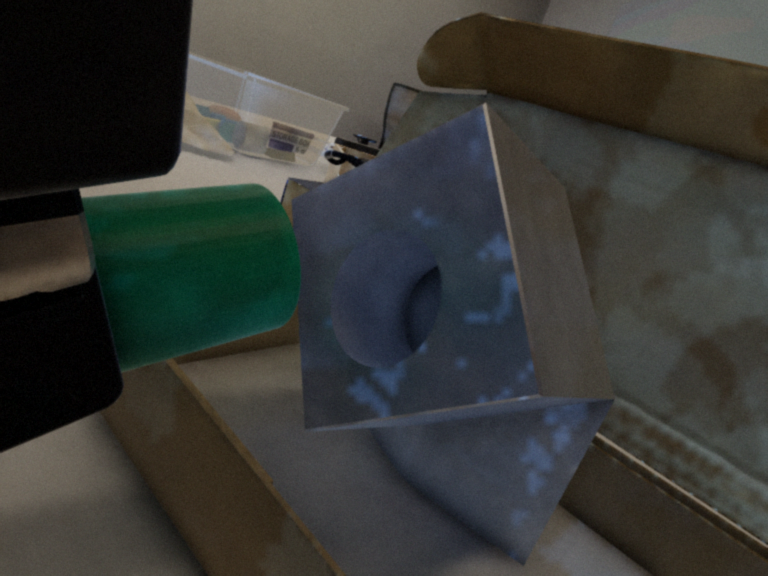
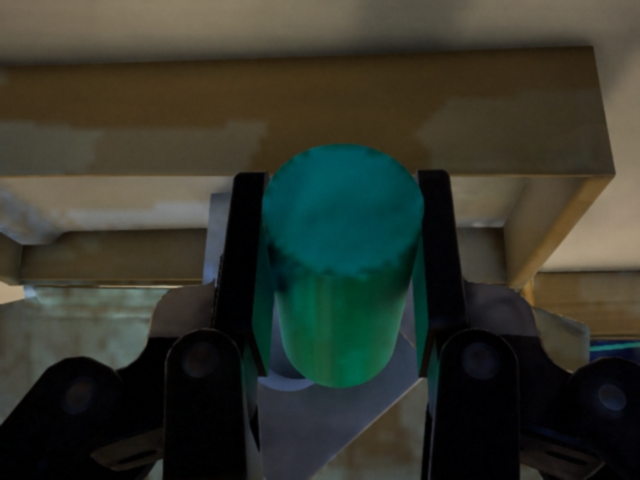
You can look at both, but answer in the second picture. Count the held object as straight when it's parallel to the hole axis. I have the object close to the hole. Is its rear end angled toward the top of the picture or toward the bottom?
Top
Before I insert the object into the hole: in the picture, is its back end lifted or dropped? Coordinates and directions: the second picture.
Lifted
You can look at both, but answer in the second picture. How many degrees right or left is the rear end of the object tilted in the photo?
2° right.
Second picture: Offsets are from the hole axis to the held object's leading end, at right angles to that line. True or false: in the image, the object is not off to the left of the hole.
True
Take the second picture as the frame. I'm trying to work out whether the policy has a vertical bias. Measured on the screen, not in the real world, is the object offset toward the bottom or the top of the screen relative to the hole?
Top
